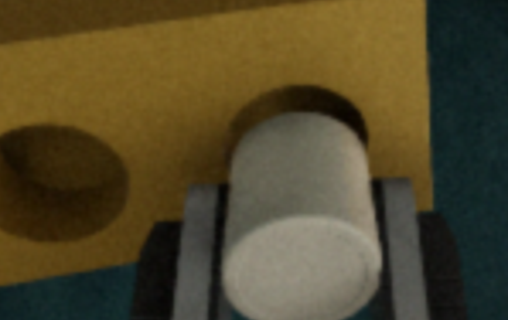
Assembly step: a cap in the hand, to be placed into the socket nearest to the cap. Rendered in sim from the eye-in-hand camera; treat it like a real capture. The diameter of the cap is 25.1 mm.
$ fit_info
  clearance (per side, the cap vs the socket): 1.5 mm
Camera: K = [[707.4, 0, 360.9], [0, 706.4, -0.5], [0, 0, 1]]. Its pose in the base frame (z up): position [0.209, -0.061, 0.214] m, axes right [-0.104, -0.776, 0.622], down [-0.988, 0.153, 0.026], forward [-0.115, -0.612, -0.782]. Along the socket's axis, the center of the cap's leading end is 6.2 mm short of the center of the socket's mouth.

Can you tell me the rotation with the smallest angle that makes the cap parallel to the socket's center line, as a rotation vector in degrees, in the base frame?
[4, 2, 1]
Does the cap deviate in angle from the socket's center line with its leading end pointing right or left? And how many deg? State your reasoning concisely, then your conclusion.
Leading end at [299, 166]
20 mm back along its center line: [301, 248]
If it were straight, that would be at [310, 245]
The difference has a component of 8.8 px left
At about 6.23 px/mm, that's 8.8 / 6.23 = 1.4 mm
Its rear end leans asin(1.4 / 20) = 4° that way, so its leading end points right
So: Right, 4 deg
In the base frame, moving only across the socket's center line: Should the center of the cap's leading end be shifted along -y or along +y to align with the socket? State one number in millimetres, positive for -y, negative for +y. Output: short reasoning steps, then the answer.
Move right ≈ 0.0 mm, along [0.02, -0.86, 0.52]
Move to the far side ≈ 0.1 mm, along [-0.94, -0.19, -0.29]
y: 0.0 × -0.86 + 0.1 × -0.19 = 0.0 mm
So: 0.0
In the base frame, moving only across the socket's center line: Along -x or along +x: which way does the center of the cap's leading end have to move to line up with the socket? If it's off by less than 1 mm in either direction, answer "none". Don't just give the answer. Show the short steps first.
Move right ≈ 0.0 mm, along [0.02, -0.86, 0.52]
Move to the far side ≈ 0.1 mm, along [-0.94, -0.19, -0.29]
x: 0.0 × 0.02 + 0.1 × -0.94 = -0.1 mm
So: none
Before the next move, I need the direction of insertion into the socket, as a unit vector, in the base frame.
[0.34, -0.48, -0.81]
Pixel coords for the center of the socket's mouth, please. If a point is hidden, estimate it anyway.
[296, 146]
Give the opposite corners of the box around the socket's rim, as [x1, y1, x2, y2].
[223, 85, 368, 202]
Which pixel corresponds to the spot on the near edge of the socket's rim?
[288, 85]
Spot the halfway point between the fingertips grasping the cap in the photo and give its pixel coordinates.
[301, 236]
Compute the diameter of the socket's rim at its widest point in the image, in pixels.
146 px
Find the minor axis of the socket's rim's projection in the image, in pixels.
116 px
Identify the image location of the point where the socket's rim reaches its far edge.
[304, 201]
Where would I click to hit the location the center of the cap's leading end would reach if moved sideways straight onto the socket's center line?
[299, 166]
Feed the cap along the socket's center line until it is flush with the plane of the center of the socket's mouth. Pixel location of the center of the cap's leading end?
[296, 145]
